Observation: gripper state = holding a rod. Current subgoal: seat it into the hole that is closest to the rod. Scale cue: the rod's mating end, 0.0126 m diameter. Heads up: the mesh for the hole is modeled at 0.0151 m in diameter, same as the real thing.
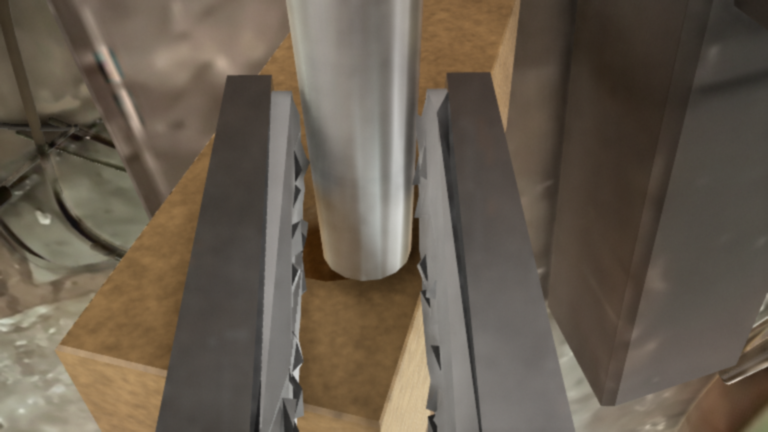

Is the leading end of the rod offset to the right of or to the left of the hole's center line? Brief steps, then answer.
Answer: Leading end at (367, 255), hole at (333, 238)
Gap along the axis ≈ 2.1 mm
Pushed straight in, it lands at (368, 266)
Its miss has a component of 31.6 px right
Scale that way ≈ 7.53 px/mm
Offset = 31.6 / 7.53 = 4.2 mm
Final answer: right
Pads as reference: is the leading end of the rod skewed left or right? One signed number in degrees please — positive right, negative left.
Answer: 2
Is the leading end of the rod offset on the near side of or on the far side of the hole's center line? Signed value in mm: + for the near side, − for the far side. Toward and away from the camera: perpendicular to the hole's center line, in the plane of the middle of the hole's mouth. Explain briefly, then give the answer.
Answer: Leading end at (367, 255), hole at (333, 238)
Gap along the axis ≈ 2.1 mm
Pushed straight in, it lands at (368, 266)
Its miss has a component of 31.0 px to the near side
Scale that way ≈ 5.44 px/mm
Offset = 31.0 / 5.44 = 5.7 mm
Final answer: 5.7
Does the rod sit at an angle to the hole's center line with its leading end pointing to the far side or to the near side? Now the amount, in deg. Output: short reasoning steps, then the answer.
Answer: Leading end at (367, 255)
30 mm back along its center line: (356, 48)
If it were straight, that would be at (354, 48)
The difference has a component of 0.3 px to the far side
At about 5.22 px/mm, that's 0.3 / 5.22 = 0.1 mm
Its tail end leans asin(0.1 / 30) = 0° that way
Final answer: 0 deg
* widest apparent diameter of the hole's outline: 113 px
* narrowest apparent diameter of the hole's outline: 79 px
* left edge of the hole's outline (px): (276, 243)
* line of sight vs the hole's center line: 45 deg
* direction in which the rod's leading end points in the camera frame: [0.02, 0.73, 0.69]
